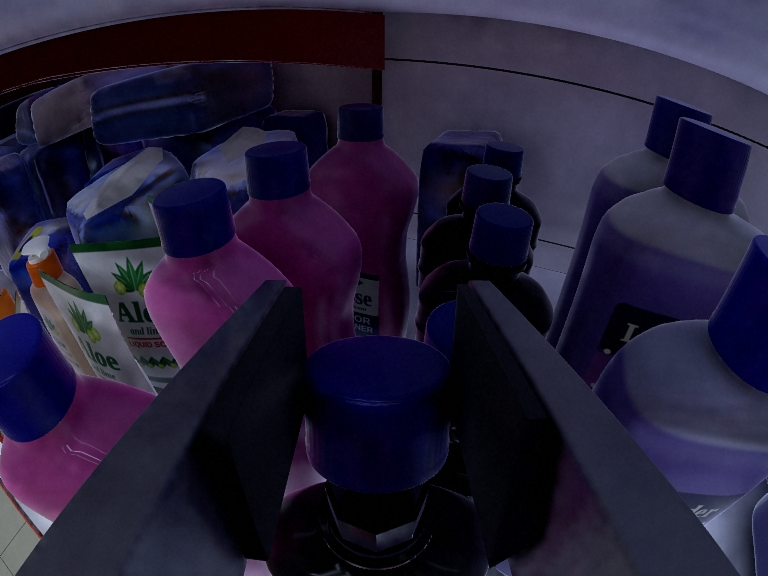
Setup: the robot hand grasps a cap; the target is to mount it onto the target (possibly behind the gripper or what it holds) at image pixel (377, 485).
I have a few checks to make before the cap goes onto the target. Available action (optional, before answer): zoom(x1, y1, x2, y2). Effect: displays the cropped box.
zoom(220, 326, 470, 576)
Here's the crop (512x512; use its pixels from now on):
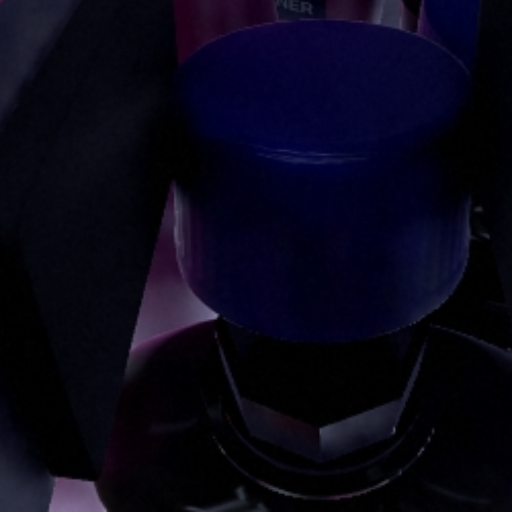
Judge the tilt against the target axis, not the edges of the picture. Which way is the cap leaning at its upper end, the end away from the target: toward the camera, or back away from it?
Back away from it
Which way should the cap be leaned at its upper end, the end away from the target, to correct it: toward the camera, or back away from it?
Toward the camera
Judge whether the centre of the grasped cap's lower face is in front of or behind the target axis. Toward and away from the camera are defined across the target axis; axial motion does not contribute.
behind
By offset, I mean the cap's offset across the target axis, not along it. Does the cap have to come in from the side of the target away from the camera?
Yes
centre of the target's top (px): (321, 326)
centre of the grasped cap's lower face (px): (322, 243)
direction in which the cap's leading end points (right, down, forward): [-0.01, 0.96, 0.27]
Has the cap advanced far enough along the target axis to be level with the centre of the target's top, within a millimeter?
no
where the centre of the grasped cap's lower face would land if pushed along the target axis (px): (322, 295)
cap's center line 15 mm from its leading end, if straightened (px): (322, 154)
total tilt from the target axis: 21°
